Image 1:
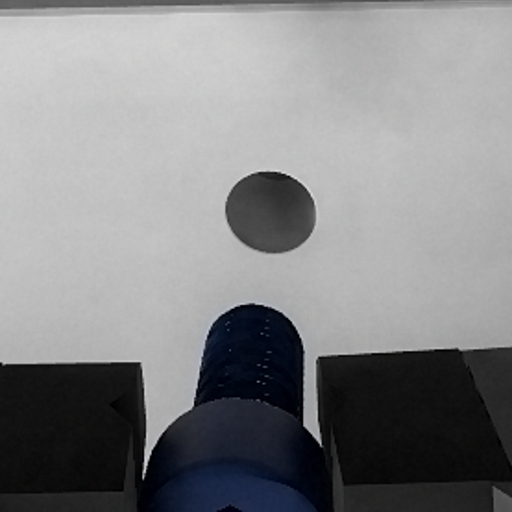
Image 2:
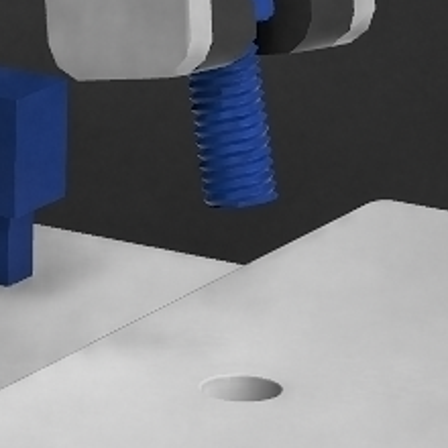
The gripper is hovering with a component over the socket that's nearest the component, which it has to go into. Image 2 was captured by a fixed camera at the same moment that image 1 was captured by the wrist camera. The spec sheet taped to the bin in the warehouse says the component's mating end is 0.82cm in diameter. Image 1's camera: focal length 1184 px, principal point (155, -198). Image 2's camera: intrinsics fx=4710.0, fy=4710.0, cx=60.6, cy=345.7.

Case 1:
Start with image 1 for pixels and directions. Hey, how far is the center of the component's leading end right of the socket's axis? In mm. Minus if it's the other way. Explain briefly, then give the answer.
Leading end at (254, 349), socket at (270, 212)
Gap along the axis ≈ 21.7 mm
Pushed straight in, it lands at (268, 207)
Its miss has a component of 3.1 px left
Scale that way ≈ 9.95 px/mm
Offset = 3.1 / 9.95 = 0.3 mm
So: -0.3
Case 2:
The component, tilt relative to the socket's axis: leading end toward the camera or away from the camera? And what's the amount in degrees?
away, 12°
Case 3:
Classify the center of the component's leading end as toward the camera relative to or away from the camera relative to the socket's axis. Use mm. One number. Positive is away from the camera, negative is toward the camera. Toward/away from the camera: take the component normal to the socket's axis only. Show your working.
Image 1: leading end at (254, 349), socket at (270, 212)
Image 2: leading end at (241, 201), socket at (241, 387)
Let g be the gap along the axis, d the offset away from image 1's camera, and s the offset to the right in image 1
s ≈ -0.3 mm
In image 1 it looks 11.0 mm out along the axis: 0.53 g + 0.85 d = 11.0
In image 2 it looks 20.6 mm out along the axis: 0.95 g - 0.2 d + 0.26 s = 20.6
Solving: g = 21.6 mm, d = -0.6 mm
So: -0.6
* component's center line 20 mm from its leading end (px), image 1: (240, 490)
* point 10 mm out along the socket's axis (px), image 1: (265, 272)
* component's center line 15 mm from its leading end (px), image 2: (222, 67)
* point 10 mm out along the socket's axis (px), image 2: (243, 302)
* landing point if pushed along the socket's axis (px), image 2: (235, 386)
